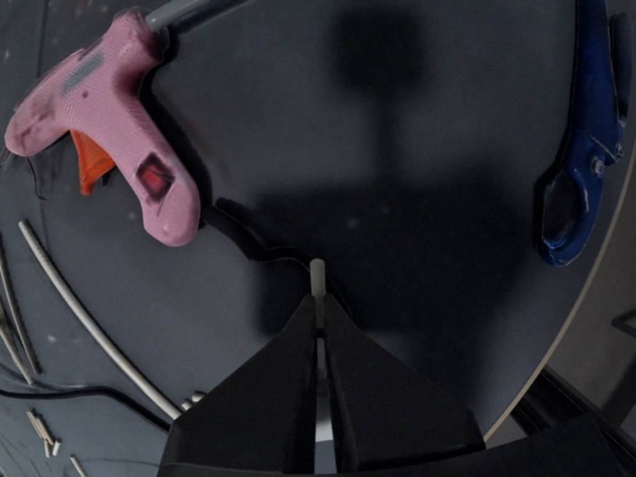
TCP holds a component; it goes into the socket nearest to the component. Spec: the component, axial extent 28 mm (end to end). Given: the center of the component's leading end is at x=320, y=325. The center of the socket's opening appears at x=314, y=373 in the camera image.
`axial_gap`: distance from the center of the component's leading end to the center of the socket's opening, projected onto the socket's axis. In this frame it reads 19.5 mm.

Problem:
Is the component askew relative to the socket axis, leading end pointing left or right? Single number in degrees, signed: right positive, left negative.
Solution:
+6
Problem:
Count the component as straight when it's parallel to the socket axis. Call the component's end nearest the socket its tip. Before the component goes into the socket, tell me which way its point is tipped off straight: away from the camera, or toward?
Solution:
Away
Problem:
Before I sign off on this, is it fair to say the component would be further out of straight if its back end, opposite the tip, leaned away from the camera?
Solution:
No
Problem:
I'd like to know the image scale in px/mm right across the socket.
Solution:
2.6
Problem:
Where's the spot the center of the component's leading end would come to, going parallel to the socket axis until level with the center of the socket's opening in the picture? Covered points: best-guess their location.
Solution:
x=315, y=368
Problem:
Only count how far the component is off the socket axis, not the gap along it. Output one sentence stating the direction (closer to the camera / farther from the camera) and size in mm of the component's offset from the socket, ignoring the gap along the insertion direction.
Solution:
The component is 4 mm farther from the camera.
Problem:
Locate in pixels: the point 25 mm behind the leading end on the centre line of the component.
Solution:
x=317, y=269
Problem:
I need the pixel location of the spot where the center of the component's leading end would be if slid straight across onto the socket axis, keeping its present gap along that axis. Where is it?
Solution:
x=320, y=329
